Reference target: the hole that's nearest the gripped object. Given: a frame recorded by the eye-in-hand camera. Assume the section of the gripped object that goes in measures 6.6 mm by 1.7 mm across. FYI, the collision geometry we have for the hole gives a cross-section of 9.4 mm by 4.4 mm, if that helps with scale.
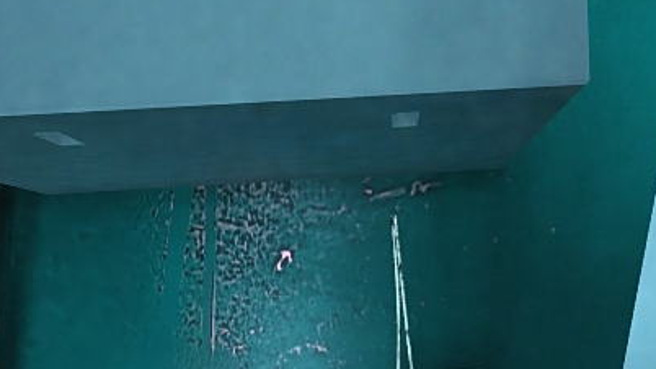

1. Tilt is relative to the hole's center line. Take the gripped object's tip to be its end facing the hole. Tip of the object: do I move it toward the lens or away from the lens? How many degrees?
Toward the lens, 15°

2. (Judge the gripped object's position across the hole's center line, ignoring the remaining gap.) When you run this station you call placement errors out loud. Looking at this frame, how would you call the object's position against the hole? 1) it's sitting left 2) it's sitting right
1

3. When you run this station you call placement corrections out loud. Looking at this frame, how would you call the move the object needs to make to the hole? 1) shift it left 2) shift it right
2
